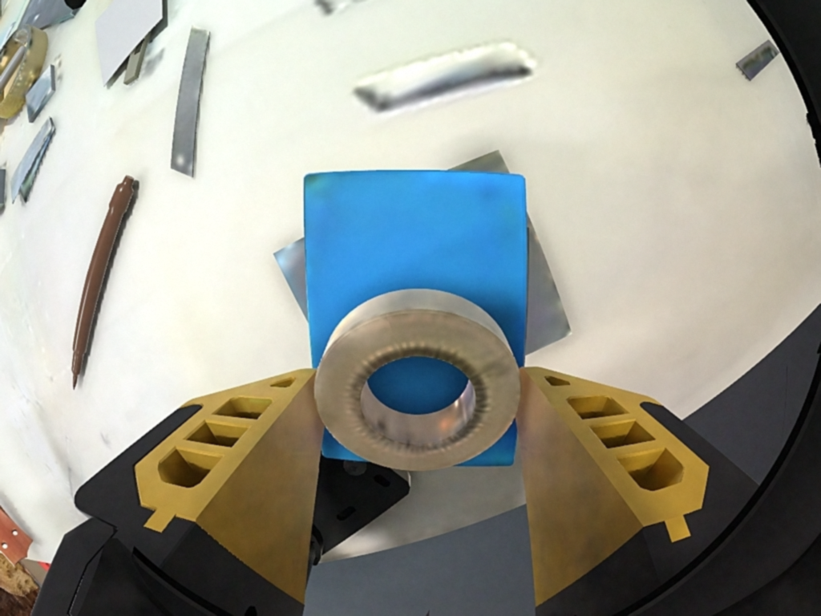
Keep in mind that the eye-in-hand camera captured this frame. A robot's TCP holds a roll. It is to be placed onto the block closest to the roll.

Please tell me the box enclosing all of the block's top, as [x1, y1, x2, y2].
[302, 172, 532, 468]
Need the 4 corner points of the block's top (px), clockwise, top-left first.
(302, 173), (532, 172), (514, 466), (323, 468)
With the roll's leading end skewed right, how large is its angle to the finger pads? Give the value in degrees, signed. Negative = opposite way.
-1
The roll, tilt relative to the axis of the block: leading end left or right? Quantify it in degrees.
Right, 1 degree
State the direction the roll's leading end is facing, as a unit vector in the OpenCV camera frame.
[0.01, -0.43, 0.91]
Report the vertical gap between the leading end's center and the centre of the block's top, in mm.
8.3 mm
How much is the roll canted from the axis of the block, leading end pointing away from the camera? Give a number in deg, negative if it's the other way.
-14
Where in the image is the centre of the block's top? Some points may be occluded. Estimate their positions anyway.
(419, 337)
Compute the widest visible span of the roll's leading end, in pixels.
187 px
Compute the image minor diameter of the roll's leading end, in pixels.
153 px
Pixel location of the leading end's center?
(417, 376)
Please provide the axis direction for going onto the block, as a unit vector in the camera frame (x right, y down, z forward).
[0.00, -0.19, 0.98]
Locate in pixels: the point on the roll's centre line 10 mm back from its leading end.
(418, 398)
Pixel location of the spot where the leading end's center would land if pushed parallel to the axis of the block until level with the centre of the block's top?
(417, 366)
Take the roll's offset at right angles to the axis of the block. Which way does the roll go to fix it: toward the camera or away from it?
Toward the camera, 9.1 mm.
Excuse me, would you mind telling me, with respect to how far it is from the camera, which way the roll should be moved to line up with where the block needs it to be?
Nearer the camera
